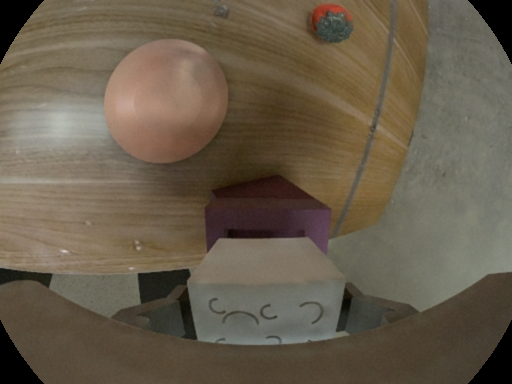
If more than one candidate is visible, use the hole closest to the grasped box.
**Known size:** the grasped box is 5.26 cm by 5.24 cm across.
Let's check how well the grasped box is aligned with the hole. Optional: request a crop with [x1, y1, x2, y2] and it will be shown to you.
[170, 150, 370, 350]
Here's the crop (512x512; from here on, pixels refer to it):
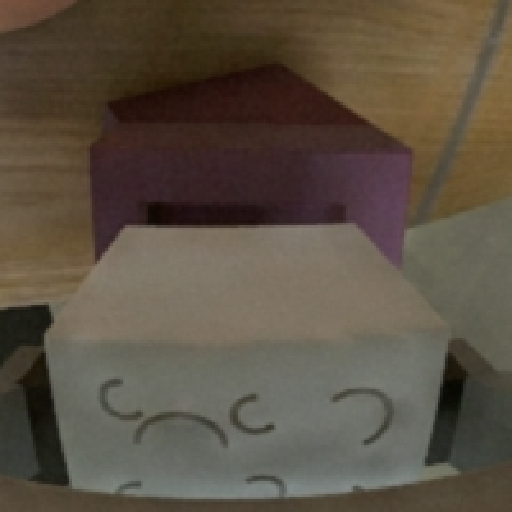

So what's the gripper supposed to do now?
Tilt the grasped box's tail end 6 deg away from the camera, pivoting on its leading end. Shift the grasped box 4.2 mm away from the camera. Then slide it straight in.

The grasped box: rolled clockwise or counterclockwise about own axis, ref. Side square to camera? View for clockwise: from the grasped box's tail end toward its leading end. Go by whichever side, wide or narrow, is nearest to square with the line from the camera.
clockwise

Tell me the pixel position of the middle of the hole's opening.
(240, 296)

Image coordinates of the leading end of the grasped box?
(240, 330)

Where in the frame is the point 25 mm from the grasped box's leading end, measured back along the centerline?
(243, 388)

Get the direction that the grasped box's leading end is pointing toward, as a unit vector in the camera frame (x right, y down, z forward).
[0.02, -0.04, 1.00]

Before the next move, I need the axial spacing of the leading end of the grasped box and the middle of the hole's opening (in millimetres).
24.4

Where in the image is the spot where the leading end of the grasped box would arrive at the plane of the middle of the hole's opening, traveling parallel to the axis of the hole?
(238, 283)
